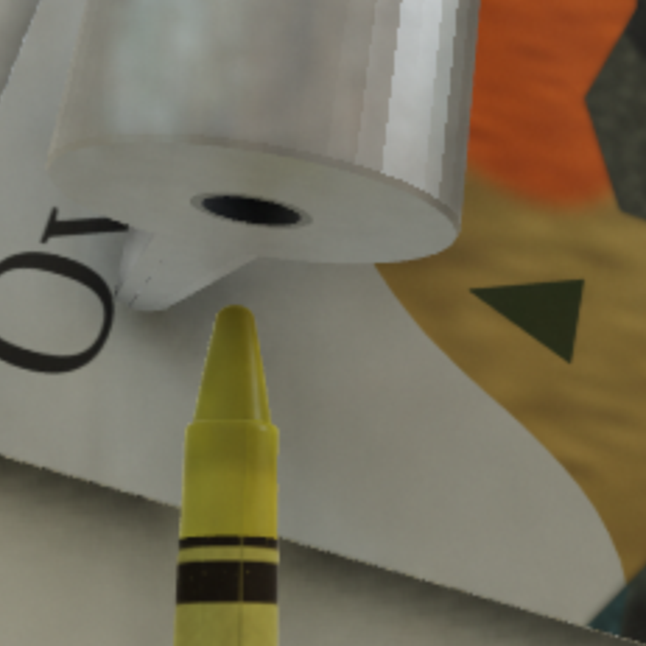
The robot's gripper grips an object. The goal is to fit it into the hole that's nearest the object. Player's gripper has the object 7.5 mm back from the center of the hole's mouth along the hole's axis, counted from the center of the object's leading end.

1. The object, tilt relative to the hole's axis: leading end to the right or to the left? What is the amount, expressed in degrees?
Left, 8°

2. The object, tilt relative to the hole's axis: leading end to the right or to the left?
Left

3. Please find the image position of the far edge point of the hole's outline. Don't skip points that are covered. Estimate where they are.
[249, 222]

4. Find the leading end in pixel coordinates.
[235, 305]

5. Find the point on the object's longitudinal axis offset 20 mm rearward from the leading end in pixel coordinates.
[228, 556]

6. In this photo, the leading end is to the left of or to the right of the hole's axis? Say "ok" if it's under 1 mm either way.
ok

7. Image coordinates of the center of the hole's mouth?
[251, 211]

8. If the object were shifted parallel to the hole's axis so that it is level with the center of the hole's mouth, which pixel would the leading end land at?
[249, 222]

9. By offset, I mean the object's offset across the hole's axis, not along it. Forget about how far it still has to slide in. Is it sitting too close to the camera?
No

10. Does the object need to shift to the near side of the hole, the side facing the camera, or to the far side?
near

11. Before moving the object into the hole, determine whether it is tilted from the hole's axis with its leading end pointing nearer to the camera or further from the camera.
Further

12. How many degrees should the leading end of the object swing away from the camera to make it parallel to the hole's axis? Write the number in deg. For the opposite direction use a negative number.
-6

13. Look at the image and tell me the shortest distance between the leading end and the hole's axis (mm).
4 mm
